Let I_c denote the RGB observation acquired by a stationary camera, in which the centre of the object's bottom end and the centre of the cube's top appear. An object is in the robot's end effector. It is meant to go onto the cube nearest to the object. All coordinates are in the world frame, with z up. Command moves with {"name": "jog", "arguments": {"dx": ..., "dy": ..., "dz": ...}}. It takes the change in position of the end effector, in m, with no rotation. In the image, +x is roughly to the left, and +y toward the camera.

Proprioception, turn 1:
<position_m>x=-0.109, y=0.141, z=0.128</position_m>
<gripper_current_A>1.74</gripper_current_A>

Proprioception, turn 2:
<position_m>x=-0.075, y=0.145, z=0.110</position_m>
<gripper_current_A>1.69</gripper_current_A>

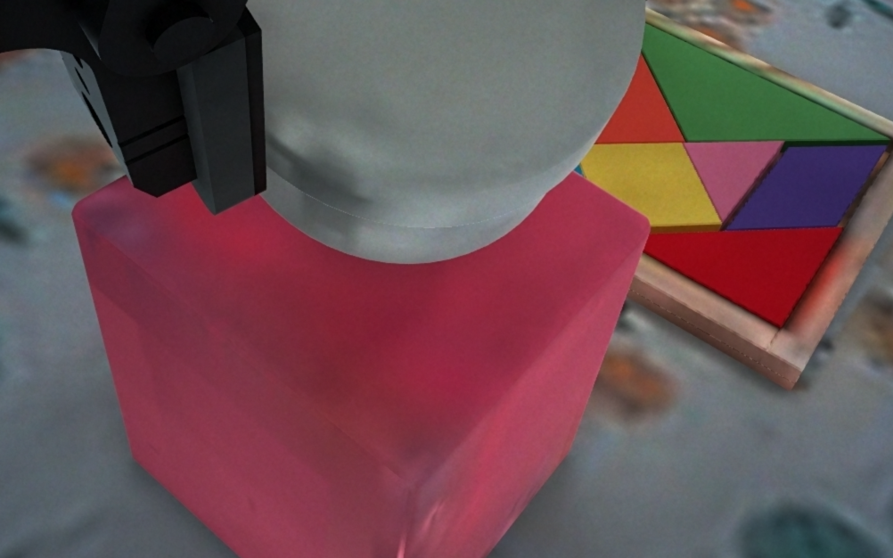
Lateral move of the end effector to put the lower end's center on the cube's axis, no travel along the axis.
{"name": "jog", "arguments": {"dx": 0.000, "dy": 0.000, "dz": 0.000}}
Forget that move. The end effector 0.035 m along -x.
{"name": "jog", "arguments": {"dx": -0.035, "dy": 0.000, "dz": 0.000}}
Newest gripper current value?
1.69 A
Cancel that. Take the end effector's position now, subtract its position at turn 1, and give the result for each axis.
x=0.034, y=0.004, z=-0.018
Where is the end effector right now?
x=-0.075, y=0.145, z=0.110
